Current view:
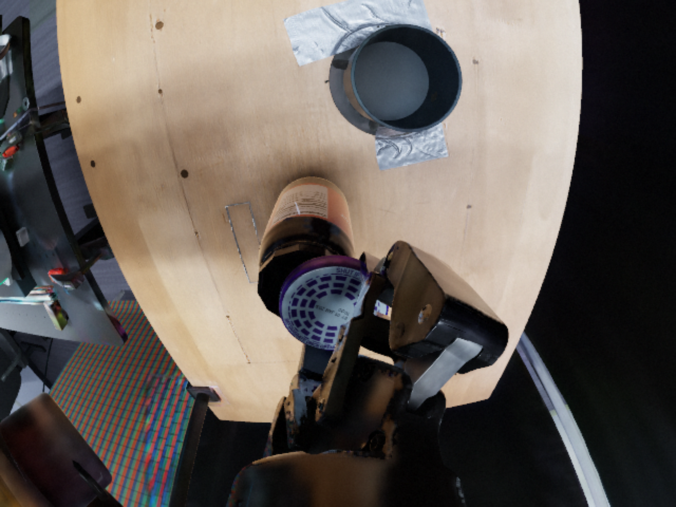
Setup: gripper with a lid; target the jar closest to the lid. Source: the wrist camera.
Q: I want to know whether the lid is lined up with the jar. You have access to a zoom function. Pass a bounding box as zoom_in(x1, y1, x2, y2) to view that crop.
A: zoom_in(190, 130, 490, 430)
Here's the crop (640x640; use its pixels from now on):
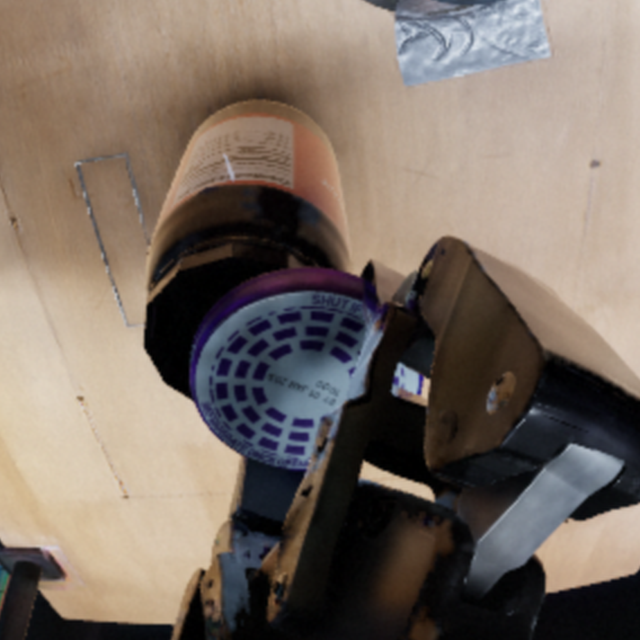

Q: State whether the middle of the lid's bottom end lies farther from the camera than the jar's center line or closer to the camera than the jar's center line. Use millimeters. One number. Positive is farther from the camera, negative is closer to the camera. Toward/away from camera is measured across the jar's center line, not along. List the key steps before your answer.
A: Leading end at (306, 369), jar at (242, 344)
Gap along the axis ≈ 6.6 mm
Pushed straight on, it lands at (306, 354)
Its miss has a component of 7.4 px farther from the camera
Scale that way ≈ 2.59 px/mm
Offset = 7.4 / 2.59 = 2.9 mm
Answer: 2.9

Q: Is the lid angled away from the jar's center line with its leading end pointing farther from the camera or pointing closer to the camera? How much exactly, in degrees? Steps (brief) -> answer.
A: If it were straight, the lid would be seen about 42° from end-on
It's seen about 36° from end-on
Its back end leans 42 - 36 = 6° closer to the camera, so its leading end points farther from the camera
Answer: Farther, 6°

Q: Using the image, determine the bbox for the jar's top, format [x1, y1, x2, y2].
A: [143, 256, 345, 416]

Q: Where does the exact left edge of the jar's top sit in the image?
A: (141, 339)

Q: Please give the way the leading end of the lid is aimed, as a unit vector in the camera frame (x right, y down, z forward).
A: [-0.04, -0.44, 0.90]

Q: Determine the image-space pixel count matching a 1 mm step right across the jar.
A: 3.4

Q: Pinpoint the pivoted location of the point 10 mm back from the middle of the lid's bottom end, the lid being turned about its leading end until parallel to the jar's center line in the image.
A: (307, 393)
